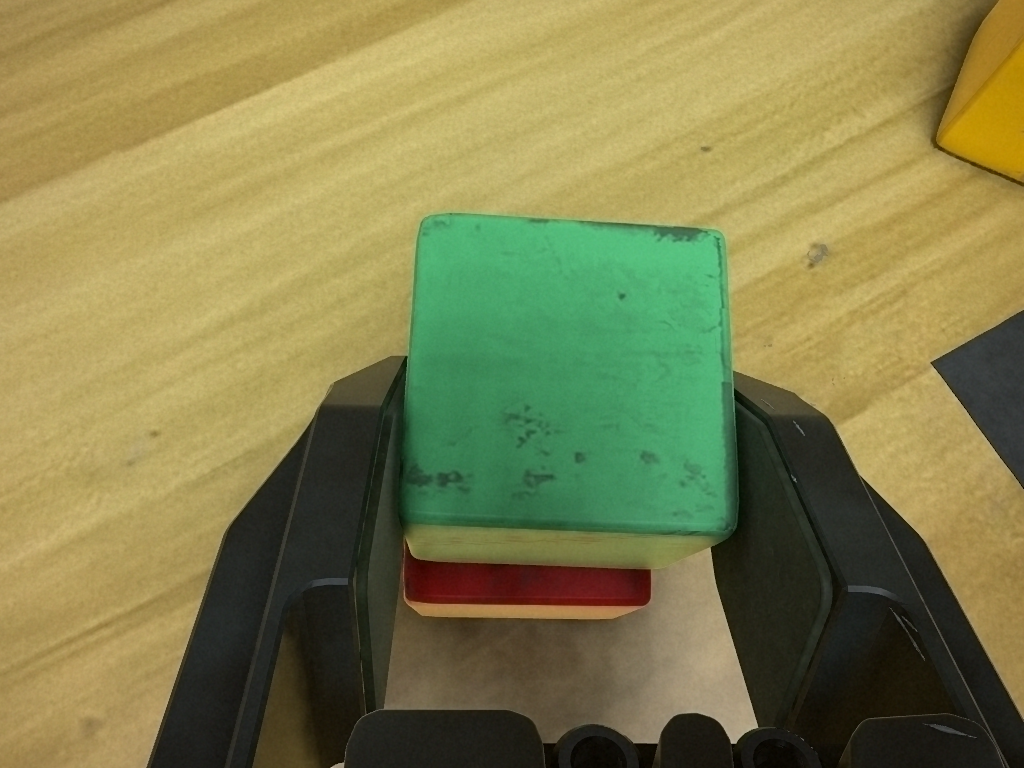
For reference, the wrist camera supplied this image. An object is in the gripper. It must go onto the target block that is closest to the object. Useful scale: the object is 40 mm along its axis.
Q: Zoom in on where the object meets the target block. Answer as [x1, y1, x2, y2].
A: [240, 190, 750, 700]
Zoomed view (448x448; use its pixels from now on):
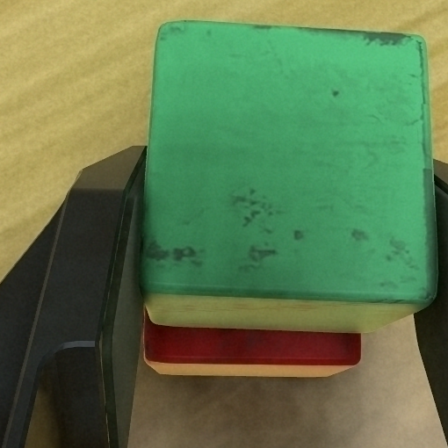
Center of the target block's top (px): [253, 255]
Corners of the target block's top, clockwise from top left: [151, 152], [356, 156], [364, 366], [141, 363]
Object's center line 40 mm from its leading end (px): [292, 152]
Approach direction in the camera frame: [-0.04, 0.31, 0.95]
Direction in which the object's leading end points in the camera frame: [-0.06, 0.30, 0.95]
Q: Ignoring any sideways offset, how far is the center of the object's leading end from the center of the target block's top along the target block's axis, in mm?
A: Hard to tell when looking along the axis: about 0 to 6 mm. A look from the side would settle it.
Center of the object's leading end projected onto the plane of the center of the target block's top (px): [263, 225]
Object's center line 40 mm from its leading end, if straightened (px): [286, 151]
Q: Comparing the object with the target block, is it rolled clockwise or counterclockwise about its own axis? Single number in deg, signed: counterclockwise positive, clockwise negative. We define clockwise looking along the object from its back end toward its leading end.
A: -1
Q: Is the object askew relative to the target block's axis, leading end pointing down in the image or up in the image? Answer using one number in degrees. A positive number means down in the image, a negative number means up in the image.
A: 0
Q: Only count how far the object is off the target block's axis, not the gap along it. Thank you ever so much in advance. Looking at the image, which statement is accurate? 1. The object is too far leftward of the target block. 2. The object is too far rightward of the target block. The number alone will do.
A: 2
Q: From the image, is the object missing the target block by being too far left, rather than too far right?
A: No
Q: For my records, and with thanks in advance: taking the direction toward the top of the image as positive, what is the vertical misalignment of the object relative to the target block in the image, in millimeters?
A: +5.8 mm
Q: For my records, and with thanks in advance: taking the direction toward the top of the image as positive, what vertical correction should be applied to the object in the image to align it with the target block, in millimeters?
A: -5.8 mm
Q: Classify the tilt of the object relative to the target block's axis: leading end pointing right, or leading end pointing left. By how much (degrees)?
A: Left, 1°
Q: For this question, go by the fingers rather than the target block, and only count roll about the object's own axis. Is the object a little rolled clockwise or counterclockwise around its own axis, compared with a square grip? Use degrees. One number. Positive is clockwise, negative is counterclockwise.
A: 1
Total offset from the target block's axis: 6.1 mm
